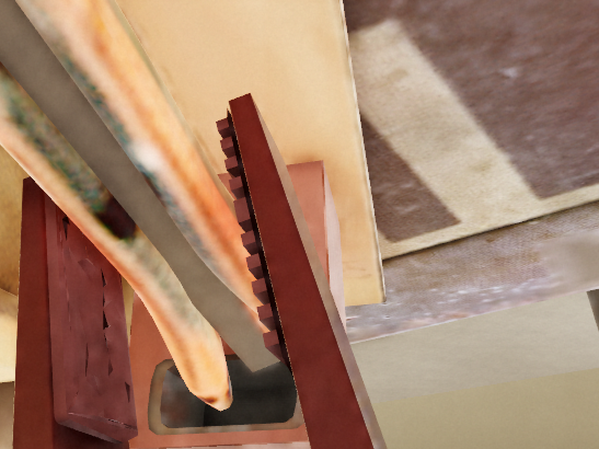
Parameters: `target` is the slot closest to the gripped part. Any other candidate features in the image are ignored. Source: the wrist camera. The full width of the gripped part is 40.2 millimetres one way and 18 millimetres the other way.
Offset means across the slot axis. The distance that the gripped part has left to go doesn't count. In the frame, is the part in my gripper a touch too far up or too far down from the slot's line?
up
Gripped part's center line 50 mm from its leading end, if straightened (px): (214, 290)
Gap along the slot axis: 11 mm

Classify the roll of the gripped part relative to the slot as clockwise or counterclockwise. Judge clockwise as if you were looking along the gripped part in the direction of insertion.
Counterclockwise

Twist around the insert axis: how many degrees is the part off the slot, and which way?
18°, counterclockwise

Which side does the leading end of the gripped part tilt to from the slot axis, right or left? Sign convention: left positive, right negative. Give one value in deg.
-5

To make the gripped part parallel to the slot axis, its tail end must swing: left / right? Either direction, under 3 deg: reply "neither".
Right
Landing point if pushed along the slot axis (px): (278, 368)

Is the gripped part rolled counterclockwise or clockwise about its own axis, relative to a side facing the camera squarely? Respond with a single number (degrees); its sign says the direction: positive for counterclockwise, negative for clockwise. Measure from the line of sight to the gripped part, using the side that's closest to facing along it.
-17
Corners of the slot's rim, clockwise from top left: (163, 365), (296, 355), (298, 422), (158, 429)

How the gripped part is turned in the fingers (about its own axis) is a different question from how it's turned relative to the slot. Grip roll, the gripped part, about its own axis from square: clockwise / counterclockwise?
Counterclockwise
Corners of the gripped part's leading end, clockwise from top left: (201, 356), (323, 305), (345, 360), (214, 413)

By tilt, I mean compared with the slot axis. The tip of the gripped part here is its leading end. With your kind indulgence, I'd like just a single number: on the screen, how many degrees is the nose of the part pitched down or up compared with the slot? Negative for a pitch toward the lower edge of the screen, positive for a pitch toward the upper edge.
-8°

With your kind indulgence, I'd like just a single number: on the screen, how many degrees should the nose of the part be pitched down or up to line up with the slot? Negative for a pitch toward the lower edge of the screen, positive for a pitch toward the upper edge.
+8°

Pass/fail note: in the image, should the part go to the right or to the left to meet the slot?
To the left

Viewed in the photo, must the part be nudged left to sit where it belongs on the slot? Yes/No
Yes
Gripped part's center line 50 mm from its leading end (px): (198, 261)
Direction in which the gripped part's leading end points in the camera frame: [0.29, 0.54, 0.79]
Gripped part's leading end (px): (270, 358)
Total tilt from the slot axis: 9 deg
